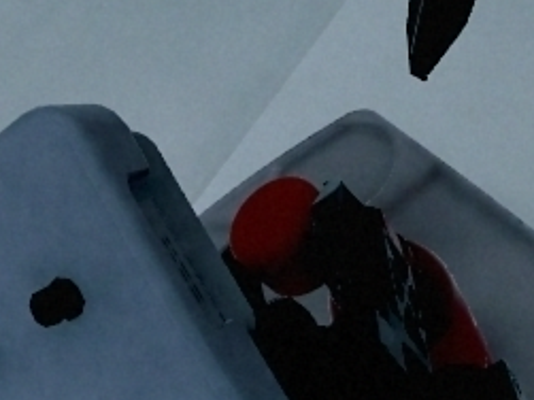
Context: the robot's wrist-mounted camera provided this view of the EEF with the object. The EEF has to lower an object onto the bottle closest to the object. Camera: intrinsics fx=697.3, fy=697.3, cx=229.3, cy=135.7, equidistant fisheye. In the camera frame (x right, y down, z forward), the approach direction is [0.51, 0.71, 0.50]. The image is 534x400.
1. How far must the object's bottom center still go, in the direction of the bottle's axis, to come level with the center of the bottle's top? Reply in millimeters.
4.1 mm

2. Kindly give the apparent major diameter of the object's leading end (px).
102 px

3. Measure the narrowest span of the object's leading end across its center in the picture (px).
69 px

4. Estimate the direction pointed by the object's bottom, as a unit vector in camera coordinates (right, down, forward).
[0.60, 0.61, 0.52]

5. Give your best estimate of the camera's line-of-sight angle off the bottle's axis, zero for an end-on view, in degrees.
48.1°

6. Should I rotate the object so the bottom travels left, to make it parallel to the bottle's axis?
Yes

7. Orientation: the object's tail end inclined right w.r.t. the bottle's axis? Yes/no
No

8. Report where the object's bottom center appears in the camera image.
[306, 252]

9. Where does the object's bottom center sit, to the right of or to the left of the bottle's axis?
Left

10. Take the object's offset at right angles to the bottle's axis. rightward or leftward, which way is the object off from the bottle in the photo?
leftward

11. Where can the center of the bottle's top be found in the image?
[349, 234]

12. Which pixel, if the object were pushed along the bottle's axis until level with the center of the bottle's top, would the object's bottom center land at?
[312, 260]

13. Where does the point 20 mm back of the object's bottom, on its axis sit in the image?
[268, 216]
